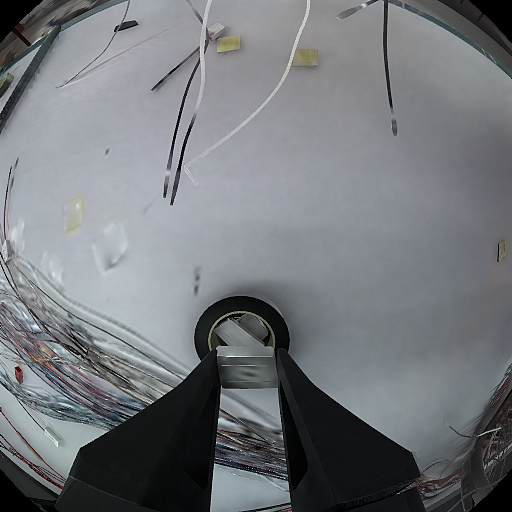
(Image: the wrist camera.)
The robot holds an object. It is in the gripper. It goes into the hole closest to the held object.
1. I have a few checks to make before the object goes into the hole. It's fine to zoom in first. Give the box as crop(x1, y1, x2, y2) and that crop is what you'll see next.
crop(180, 280, 320, 420)
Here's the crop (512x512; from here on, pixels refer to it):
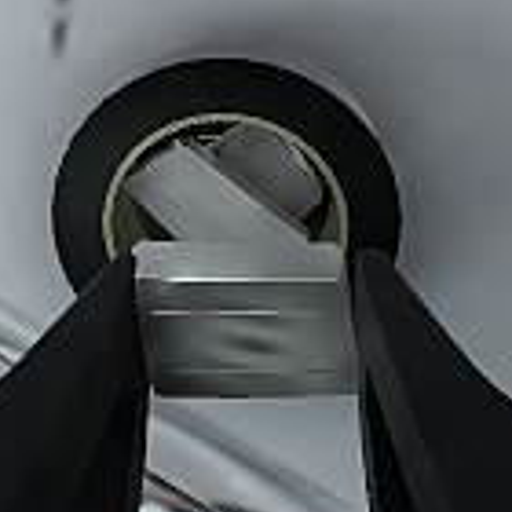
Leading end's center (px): (252,301)
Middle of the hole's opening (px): (224,231)
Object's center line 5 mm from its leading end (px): (251,325)
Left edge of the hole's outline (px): (109,217)
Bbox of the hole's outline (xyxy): [112, 120, 340, 330]
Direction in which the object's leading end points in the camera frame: [-0.01, -0.21, 0.98]
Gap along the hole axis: 26.4 mm
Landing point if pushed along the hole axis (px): (255,231)
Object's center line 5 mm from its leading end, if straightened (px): (251,318)
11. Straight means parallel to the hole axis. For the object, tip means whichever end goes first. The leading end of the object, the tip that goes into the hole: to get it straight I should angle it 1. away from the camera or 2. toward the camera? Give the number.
1
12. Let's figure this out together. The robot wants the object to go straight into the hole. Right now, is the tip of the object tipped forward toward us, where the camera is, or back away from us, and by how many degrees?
Forward toward us, 13 degrees.
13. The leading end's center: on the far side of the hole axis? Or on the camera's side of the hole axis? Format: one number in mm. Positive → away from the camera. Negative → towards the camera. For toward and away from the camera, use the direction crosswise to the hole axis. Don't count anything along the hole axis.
-0.7
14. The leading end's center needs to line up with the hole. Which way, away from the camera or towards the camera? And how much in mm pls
0.7 mm away
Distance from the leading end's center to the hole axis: 5.0 mm
